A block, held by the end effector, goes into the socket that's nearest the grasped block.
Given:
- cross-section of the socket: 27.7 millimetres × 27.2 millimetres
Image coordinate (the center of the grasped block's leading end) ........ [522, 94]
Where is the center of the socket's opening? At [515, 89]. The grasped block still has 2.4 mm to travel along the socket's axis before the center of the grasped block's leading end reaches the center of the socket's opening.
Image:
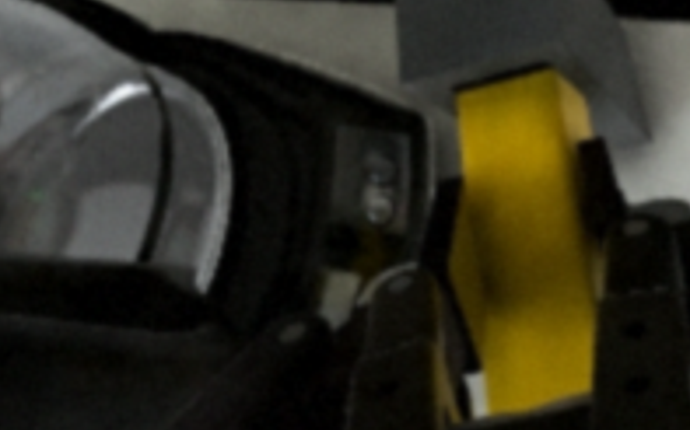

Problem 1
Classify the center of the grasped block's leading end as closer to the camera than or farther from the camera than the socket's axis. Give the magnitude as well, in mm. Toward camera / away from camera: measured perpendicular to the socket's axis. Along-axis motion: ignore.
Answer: Unclear from this view: probably between 10.0 mm closer and 1.0 mm farther. A closer look or another angle would help.
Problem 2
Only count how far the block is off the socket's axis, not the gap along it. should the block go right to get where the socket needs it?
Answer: no
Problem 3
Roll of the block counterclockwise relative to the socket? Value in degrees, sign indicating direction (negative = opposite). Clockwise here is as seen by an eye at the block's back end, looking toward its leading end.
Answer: 0.1
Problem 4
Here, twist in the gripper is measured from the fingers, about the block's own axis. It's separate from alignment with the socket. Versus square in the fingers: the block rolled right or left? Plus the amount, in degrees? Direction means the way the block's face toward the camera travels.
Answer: Left, 11.3 degrees
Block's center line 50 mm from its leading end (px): [555, 310]
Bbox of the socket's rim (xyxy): [447, 59, 579, 115]
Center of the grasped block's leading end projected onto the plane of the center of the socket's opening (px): [521, 86]
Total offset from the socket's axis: 2.5 mm
